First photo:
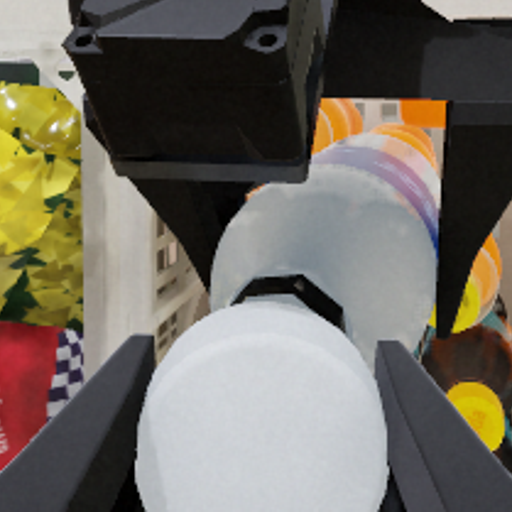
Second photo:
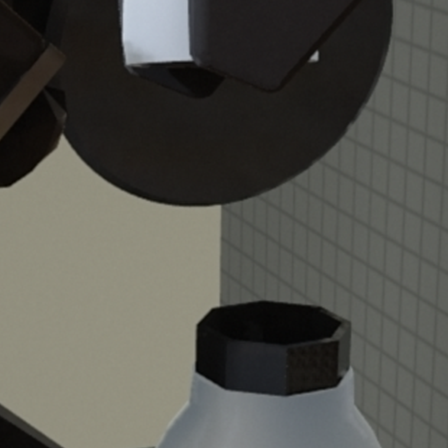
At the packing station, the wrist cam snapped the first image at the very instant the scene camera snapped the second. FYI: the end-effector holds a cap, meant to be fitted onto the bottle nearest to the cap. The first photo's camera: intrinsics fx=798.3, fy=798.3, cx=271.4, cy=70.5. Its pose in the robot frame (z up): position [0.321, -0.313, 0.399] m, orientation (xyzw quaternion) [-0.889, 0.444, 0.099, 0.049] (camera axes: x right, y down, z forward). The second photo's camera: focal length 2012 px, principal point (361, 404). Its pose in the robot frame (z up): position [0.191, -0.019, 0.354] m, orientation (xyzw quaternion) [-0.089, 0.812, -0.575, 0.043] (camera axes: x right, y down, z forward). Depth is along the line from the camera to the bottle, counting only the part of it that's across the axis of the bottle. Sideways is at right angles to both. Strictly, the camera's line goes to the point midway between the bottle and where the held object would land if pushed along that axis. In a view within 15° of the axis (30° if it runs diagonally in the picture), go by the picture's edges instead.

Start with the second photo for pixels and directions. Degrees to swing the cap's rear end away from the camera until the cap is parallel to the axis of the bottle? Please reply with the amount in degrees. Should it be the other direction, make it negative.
-12.2
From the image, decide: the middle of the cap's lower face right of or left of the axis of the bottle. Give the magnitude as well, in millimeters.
left, 9 mm
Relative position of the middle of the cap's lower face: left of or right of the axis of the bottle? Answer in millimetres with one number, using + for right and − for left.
-9
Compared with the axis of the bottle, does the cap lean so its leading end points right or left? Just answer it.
right
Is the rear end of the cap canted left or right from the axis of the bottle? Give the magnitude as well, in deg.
left, 2.7°
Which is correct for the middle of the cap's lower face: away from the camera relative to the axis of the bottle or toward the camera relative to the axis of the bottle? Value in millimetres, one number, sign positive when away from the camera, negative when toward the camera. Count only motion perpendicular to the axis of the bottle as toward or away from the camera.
4
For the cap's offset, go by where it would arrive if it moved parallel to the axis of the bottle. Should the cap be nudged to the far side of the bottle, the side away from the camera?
No
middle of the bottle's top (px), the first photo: (277, 351)
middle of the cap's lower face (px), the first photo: (263, 414)
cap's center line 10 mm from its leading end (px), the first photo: (261, 454)
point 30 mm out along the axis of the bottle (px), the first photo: (232, 423)
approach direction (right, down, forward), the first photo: [0.22, 0.00, 0.98]
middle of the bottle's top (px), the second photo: (273, 322)
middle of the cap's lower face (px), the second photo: (222, 62)
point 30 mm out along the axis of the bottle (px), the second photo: (277, 137)
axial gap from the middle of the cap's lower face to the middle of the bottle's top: 41 mm
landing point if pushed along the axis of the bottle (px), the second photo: (219, 314)
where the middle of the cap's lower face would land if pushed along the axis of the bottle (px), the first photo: (315, 318)
